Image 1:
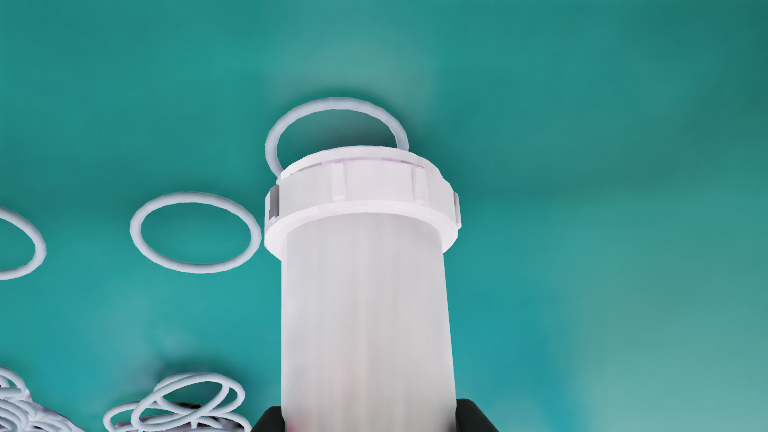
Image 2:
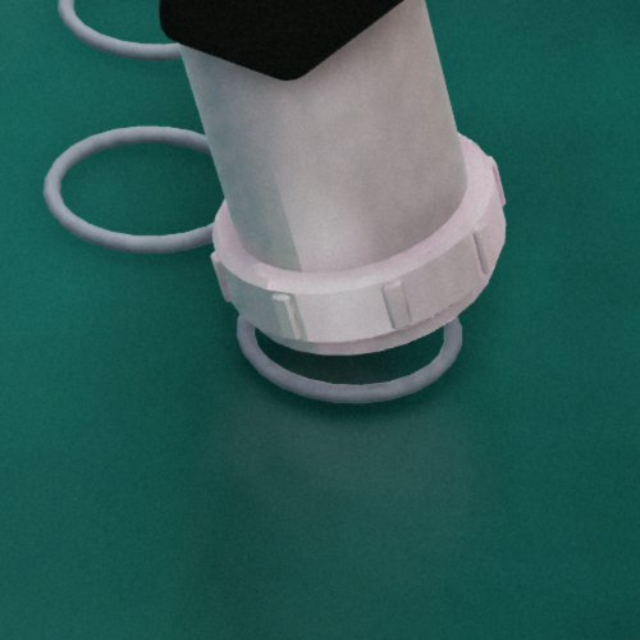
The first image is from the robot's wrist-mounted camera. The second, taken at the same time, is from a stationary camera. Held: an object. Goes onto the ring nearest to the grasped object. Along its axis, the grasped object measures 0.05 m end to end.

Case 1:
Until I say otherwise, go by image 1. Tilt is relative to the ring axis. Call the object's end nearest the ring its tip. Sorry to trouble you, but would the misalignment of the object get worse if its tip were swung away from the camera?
No
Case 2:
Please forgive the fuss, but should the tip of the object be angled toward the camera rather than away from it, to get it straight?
No
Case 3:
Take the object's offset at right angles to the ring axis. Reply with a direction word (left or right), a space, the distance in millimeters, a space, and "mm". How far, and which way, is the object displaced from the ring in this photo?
right 3.4 mm
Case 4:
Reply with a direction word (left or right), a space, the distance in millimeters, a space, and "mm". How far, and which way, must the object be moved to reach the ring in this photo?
left 3.4 mm
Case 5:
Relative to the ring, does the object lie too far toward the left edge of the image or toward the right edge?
It lies too far toward the right edge.
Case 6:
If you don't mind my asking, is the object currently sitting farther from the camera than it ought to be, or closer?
closer
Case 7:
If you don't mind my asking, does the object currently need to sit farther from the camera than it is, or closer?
farther
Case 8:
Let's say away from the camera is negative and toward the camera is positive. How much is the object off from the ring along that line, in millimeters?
+1.9 mm
